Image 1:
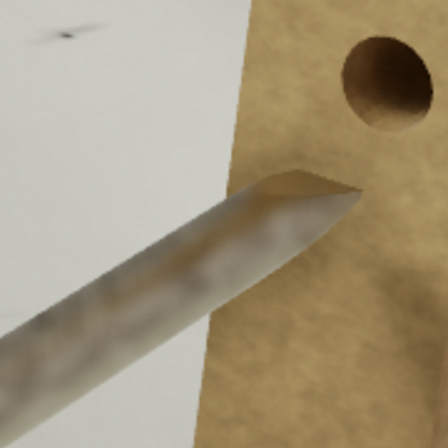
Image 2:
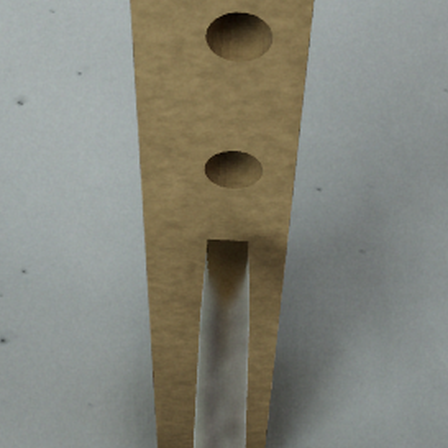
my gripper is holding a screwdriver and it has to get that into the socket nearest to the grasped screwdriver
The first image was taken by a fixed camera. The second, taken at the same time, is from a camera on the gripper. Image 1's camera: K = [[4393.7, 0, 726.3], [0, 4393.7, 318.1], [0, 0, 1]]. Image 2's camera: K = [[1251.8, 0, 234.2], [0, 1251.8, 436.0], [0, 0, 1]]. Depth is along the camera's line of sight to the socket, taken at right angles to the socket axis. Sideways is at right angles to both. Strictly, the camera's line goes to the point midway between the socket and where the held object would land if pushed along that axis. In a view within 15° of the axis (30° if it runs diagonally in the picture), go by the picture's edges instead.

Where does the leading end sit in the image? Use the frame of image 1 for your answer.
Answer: (329, 184)
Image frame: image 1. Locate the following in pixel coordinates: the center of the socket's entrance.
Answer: (387, 84)
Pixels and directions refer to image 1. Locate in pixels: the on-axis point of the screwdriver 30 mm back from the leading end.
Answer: (61, 354)
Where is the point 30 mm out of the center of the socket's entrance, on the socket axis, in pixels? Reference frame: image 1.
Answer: (128, 246)
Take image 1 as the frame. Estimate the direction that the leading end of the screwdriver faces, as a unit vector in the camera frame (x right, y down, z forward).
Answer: [0.38, -0.32, 0.87]
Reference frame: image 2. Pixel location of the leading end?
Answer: (227, 241)
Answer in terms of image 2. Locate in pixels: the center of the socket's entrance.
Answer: (233, 170)
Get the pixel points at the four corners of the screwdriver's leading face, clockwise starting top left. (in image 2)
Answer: (206, 237), (249, 238), (248, 246), (206, 244)
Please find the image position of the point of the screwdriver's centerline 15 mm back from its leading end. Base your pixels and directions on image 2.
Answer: (222, 369)
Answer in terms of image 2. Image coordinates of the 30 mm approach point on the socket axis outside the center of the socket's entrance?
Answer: (223, 436)
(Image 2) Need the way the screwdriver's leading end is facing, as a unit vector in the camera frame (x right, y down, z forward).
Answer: [0.03, -0.89, 0.46]
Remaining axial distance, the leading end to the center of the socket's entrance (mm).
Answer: 5 mm
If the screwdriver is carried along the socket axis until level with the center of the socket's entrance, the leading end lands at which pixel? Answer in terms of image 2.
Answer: (229, 198)
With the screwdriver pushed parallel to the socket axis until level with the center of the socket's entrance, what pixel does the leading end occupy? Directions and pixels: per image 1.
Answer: (372, 156)
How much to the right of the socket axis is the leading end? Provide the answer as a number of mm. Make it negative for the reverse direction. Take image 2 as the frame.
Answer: 0
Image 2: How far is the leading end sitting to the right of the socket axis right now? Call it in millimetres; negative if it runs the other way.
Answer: 0
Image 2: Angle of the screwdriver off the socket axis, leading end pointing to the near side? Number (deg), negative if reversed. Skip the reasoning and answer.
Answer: 0
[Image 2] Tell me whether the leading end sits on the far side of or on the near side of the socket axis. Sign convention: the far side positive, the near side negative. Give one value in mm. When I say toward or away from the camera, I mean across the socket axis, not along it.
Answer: 5
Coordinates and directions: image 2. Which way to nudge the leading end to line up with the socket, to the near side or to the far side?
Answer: near side
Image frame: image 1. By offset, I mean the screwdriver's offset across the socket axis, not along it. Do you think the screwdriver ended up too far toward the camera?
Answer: No
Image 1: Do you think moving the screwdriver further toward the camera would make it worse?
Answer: No
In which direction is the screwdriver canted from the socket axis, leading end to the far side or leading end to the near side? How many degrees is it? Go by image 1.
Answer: 0°
